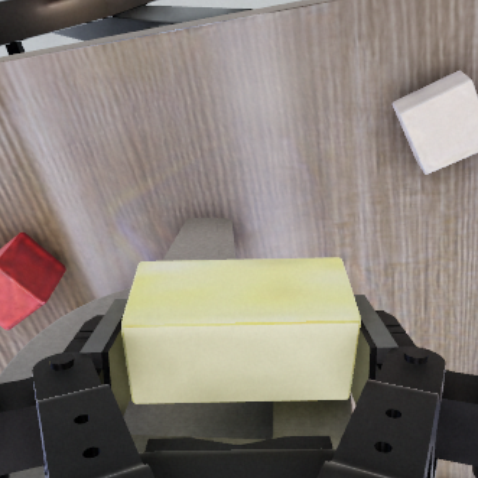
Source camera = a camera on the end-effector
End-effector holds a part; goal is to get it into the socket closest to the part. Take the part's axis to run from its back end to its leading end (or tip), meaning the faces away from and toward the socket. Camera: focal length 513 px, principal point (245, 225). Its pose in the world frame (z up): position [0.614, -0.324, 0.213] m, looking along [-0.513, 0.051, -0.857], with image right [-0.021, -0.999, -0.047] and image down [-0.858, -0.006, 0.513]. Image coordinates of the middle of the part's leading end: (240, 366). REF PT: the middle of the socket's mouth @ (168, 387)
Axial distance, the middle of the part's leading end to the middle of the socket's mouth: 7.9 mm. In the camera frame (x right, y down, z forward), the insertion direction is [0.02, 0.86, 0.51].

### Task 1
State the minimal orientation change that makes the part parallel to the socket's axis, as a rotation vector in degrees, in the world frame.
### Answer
[0, -1, 0]

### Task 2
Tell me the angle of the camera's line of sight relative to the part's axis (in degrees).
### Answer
45

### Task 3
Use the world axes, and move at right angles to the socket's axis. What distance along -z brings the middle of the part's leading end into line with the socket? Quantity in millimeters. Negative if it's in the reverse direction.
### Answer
-2

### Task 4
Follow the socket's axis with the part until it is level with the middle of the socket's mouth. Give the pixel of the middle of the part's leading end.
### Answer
(241, 384)

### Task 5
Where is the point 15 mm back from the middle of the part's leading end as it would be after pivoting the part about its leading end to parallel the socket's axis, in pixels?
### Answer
(239, 328)

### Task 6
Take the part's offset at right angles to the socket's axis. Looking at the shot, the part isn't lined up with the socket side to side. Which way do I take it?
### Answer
Left

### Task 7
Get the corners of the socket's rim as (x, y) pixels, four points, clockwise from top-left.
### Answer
(83, 345), (274, 350), (273, 440), (43, 431)

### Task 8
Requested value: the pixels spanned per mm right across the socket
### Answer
3.3

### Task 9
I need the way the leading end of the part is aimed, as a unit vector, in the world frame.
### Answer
[-1.00, 0.00, 0.02]

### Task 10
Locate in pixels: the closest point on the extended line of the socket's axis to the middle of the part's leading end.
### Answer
(165, 369)

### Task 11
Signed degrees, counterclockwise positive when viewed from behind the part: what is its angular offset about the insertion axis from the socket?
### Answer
+4

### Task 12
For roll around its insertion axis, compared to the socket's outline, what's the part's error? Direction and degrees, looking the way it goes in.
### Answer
Counterclockwise 4°

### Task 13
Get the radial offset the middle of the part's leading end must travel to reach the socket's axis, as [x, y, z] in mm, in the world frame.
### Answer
[0.0, 22.2, 1.8]

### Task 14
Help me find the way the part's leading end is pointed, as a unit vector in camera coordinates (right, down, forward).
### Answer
[0.02, 0.87, 0.50]

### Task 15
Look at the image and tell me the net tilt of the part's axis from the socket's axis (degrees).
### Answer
1
